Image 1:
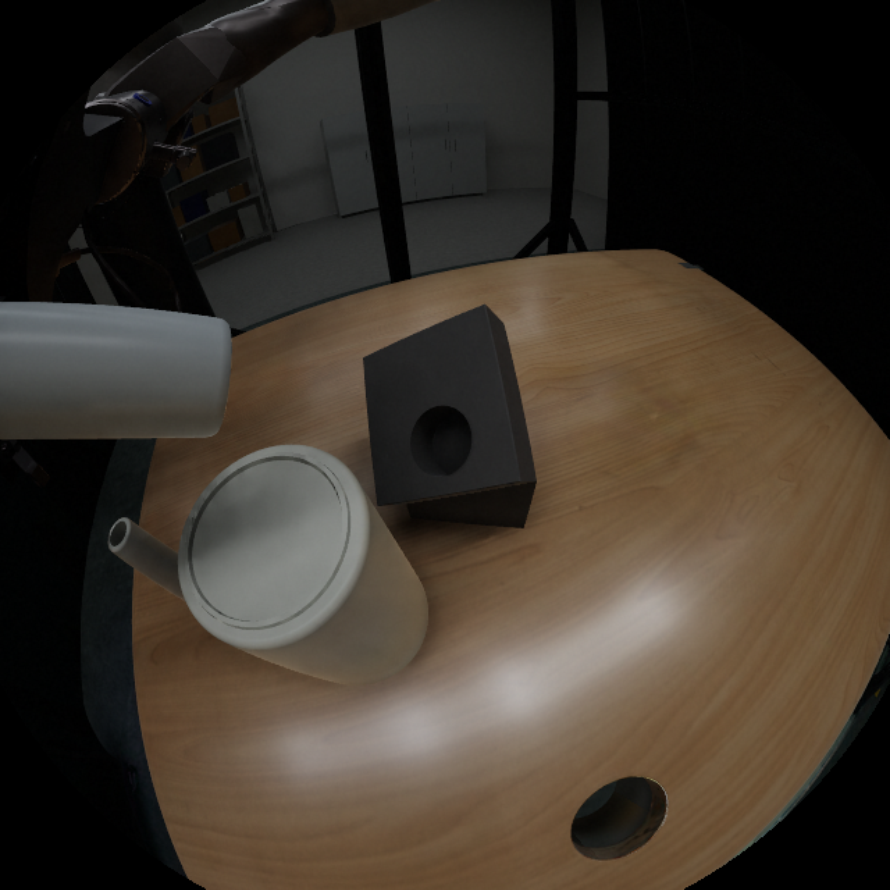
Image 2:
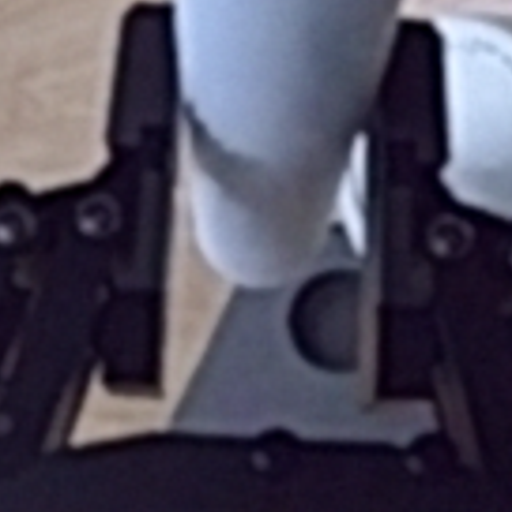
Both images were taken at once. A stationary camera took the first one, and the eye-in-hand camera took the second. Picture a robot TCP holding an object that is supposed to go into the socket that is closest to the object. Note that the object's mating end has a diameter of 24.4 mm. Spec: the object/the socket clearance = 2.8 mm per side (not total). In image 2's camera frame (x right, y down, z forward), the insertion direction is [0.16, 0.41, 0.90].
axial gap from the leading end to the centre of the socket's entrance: 97.2 mm

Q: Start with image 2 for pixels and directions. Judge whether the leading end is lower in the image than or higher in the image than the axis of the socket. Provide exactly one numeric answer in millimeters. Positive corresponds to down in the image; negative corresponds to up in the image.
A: -0.6
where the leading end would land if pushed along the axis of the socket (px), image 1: [450, 432]

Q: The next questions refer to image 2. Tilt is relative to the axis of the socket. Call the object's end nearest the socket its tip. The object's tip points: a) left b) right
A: a
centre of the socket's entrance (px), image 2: [340, 319]
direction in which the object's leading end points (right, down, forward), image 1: [0.64, -0.02, 0.77]

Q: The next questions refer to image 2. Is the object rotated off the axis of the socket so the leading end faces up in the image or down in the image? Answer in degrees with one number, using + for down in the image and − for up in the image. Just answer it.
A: -1
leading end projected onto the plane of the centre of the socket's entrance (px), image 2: [317, 318]
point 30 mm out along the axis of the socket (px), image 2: [329, 298]
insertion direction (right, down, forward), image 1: [0.50, 0.09, 0.86]
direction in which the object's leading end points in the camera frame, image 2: [-0.03, 0.40, 0.92]
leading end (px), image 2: [260, 228]

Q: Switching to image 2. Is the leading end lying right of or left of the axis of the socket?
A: left
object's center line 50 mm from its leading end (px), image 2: [270, 144]
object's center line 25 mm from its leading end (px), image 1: [104, 371]
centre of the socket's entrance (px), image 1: [439, 440]
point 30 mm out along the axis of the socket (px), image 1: [395, 432]
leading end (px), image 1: [218, 378]

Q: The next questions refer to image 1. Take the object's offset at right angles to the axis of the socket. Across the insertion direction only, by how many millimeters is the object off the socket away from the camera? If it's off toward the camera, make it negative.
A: -4.6 mm

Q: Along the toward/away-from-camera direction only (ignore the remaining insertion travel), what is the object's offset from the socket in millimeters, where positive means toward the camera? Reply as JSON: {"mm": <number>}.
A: {"mm": 4.6}
